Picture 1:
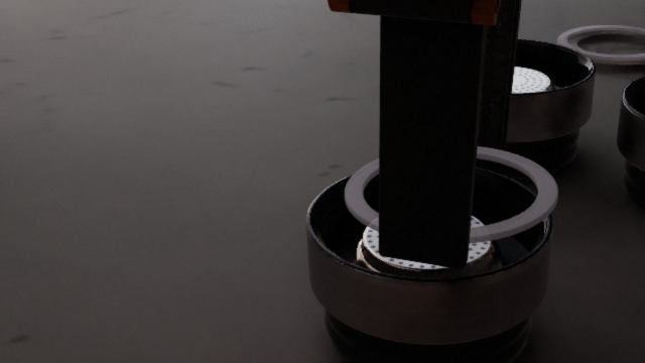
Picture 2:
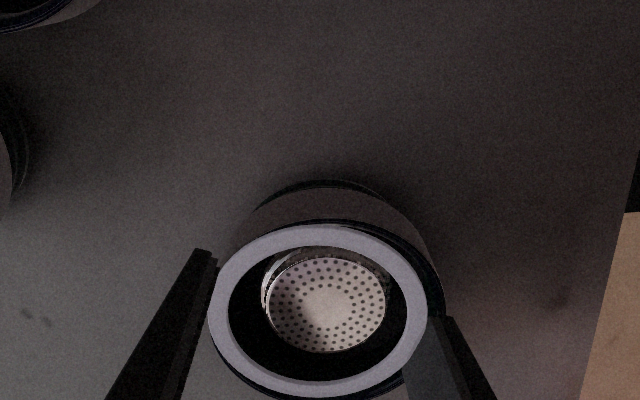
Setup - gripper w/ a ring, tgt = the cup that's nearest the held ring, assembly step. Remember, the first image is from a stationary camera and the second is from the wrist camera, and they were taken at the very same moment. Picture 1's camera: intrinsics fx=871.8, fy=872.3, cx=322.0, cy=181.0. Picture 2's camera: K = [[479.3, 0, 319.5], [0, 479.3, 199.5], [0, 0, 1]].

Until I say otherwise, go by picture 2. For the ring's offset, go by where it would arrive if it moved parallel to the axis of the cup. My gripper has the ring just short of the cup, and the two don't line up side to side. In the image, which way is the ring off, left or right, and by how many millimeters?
Left, 2.6 mm

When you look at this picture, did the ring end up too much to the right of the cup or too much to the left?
left

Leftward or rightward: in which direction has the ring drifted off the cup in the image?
Leftward

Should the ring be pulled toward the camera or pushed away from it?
pushed

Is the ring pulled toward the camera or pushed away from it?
pulled

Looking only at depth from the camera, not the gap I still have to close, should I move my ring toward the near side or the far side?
Toward the far side.

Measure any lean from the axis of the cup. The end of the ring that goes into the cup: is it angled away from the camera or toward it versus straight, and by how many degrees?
Toward the camera, 2°

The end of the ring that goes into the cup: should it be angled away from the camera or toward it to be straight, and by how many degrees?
Away from the camera, 2°
